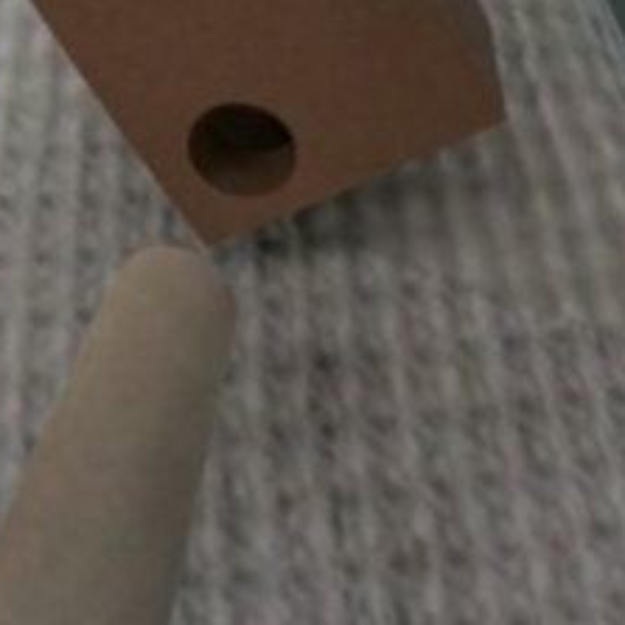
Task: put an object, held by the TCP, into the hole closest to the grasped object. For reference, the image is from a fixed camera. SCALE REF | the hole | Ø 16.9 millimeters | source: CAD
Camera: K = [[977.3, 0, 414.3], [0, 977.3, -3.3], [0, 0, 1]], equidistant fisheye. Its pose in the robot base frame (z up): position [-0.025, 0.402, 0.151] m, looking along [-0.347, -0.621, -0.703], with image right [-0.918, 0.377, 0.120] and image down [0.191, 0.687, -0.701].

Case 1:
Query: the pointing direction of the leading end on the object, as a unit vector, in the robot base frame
[-0.35, -0.78, -0.51]
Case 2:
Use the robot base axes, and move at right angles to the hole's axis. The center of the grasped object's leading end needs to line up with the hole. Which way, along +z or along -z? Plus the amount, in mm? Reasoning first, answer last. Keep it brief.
Move right ≈ 2.9 mm, along [-0.86, 0.48, -0.19]
Move to the far side ≈ 0.3 mm, along [0.34, 0.24, -0.91]
z: 2.9 × -0.19 + 0.3 × -0.91 = -0.8 mm
So: -z, 0.8 mm
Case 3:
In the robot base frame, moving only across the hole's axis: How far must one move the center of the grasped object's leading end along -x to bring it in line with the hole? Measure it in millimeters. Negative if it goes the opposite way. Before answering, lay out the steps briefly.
Move right ≈ 2.9 mm, along [-0.86, 0.48, -0.19]
Move to the far side ≈ 0.3 mm, along [0.34, 0.24, -0.91]
x: 2.9 × -0.86 + 0.3 × 0.34 = -2.4 mm
So: 2.4
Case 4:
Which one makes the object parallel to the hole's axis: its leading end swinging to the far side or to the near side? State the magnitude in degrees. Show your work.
Leading end at [177, 293]
30 mm back along its center line: [123, 453]
If it were straight, that would be at [122, 485]
The difference has a component of 27.4 px to the near side
At about 5.92 px/mm, that's 27.4 / 5.92 = 4.6 mm
Its rear end leans asin(4.6 / 30) = 9° that way, so its leading end points to the far side
So: Near side, 9°
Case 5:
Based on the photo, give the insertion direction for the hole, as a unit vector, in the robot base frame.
[-0.39, -0.84, -0.37]
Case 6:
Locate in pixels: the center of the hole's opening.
[242, 151]
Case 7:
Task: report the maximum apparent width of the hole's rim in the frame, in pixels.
111 px
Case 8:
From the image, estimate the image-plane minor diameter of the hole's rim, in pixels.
91 px
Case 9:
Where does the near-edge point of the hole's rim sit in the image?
[256, 105]
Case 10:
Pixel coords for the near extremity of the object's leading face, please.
[192, 243]
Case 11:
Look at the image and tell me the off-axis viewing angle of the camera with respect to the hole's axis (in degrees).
34°
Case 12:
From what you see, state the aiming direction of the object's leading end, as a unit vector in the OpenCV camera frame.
[-0.03, -0.25, 0.97]
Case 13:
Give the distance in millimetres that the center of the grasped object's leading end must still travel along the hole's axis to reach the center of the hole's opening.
34.6 mm
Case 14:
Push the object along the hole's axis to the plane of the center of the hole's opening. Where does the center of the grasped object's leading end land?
[223, 144]
